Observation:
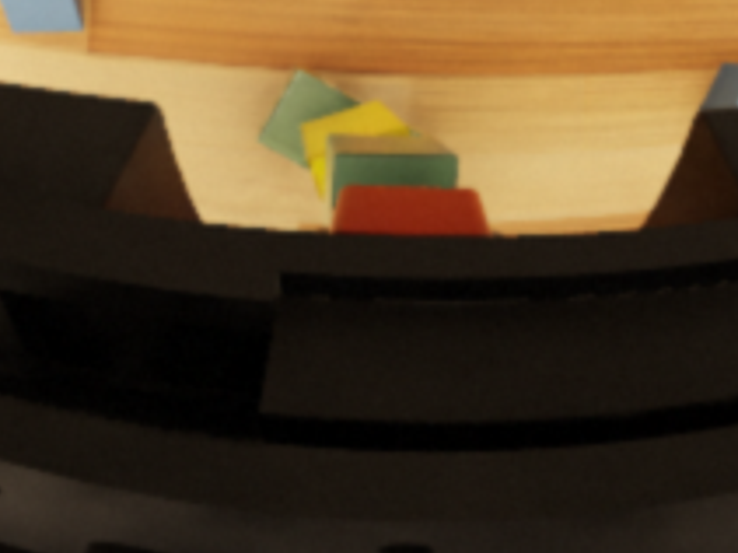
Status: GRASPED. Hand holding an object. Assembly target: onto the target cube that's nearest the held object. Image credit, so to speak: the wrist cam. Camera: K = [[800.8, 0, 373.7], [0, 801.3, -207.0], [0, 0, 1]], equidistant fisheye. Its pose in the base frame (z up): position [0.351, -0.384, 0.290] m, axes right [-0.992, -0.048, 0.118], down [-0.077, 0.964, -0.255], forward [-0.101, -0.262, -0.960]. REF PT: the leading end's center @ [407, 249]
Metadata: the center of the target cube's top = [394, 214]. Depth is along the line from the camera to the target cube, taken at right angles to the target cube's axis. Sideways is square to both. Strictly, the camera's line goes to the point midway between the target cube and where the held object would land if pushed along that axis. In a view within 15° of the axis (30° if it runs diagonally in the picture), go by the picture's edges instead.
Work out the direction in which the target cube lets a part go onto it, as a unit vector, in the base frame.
[0.00, 0.00, -1.00]

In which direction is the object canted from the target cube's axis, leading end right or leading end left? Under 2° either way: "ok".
Right

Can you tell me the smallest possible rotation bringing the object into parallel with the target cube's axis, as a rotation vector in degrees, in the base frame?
[5, -9, 0]

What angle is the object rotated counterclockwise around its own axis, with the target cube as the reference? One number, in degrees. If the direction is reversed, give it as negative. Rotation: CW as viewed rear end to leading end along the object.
1

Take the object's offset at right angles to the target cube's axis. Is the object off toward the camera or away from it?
away

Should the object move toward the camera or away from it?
toward

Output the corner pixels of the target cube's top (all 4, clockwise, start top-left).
[333, 152], [460, 154], [453, 271], [328, 271]

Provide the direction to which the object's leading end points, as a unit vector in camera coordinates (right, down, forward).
[0.04, 0.18, 0.98]

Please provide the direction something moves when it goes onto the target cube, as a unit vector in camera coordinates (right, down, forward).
[-0.12, 0.26, 0.96]

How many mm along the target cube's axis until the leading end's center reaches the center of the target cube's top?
Can't tell exactly at this size: about 1 to 21 mm. A closer look would help.

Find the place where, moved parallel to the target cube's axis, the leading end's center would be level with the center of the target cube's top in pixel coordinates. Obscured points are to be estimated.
[395, 226]
